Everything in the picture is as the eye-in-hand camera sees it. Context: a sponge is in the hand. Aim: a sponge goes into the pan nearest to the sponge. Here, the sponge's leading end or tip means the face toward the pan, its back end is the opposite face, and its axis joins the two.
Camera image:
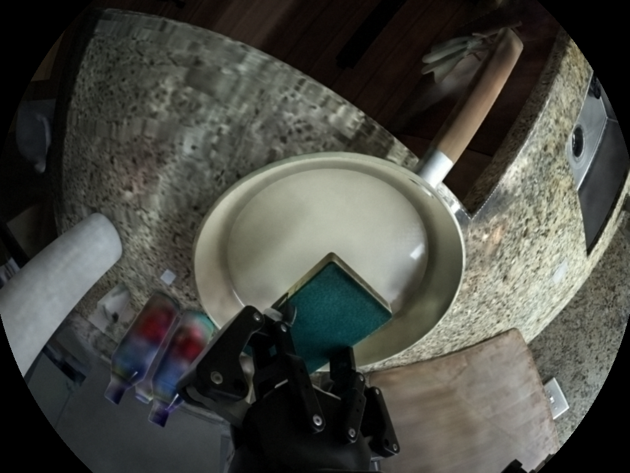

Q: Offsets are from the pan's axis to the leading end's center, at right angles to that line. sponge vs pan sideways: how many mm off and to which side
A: 14.8 mm, left

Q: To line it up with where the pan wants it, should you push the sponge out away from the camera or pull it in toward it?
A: Push out

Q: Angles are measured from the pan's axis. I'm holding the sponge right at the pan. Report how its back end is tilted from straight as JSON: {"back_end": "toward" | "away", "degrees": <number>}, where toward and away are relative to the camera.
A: {"back_end": "toward", "degrees": 10}
